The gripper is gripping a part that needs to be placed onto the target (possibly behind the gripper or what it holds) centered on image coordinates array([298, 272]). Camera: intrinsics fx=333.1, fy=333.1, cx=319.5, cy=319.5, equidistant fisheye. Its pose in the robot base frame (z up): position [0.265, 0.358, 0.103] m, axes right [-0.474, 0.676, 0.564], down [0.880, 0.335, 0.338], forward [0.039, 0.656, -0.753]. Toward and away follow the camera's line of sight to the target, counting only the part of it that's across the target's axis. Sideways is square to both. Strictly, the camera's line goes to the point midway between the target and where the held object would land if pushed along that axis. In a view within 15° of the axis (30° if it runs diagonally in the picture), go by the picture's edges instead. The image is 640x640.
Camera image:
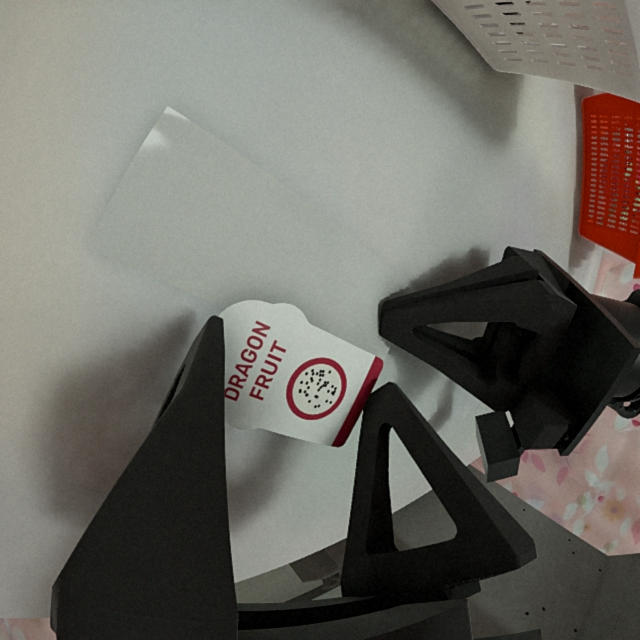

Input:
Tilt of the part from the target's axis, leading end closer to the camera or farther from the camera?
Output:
farther
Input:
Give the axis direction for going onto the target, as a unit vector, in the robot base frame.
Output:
[0.00, 0.00, -1.00]
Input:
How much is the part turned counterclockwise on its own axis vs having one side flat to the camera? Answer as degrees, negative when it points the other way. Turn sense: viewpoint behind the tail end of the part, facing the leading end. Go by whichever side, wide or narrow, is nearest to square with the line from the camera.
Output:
18.9
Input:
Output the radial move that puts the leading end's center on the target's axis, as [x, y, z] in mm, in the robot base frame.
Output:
[-33.1, -4.5, 0.0]
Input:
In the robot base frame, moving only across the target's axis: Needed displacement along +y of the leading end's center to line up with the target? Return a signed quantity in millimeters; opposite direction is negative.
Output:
-4.5
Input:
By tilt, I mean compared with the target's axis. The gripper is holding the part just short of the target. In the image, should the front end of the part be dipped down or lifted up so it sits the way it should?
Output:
up
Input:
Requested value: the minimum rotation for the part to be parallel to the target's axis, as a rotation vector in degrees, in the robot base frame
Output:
[-14, 6, 0]
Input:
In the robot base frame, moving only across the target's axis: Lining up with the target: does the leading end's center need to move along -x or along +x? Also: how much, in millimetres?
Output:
33.1 mm -x
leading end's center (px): [292, 379]
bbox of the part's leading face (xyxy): [179, 284, 385, 449]
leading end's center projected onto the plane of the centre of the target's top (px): [266, 354]
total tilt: 15.5°
